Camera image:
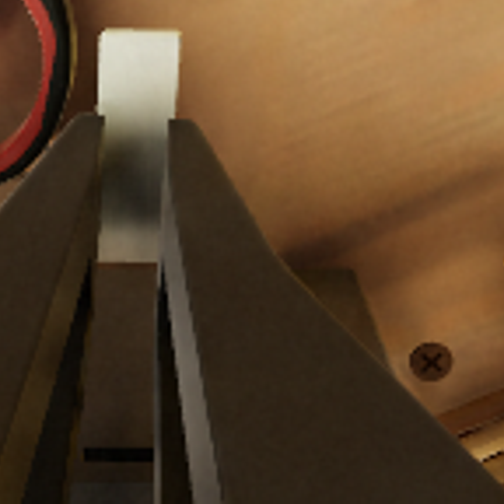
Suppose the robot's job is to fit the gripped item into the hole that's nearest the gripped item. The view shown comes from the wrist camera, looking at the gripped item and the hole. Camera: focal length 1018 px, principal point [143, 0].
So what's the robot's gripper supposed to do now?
Tilt the gripped item's tail end 2.8° left and 13.1° away from the camera, pivoting on its leading end. Shift the gripped item 0.9 mm left and 8.4 mm towards the camera. Then guide it straight in.
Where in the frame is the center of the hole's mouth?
[123, 454]
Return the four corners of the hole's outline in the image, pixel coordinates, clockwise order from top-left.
[82, 447], [165, 447], [165, 461], [81, 461]
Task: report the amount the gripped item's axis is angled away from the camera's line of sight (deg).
49.9°
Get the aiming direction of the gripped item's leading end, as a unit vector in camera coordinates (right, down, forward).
[-0.04, 0.90, 0.43]
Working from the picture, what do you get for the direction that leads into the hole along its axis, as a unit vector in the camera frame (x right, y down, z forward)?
[0.01, 0.98, 0.22]
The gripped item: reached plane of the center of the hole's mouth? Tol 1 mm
no
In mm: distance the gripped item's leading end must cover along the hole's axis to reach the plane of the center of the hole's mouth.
19.5 mm
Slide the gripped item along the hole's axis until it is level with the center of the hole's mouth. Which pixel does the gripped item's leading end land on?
[130, 408]
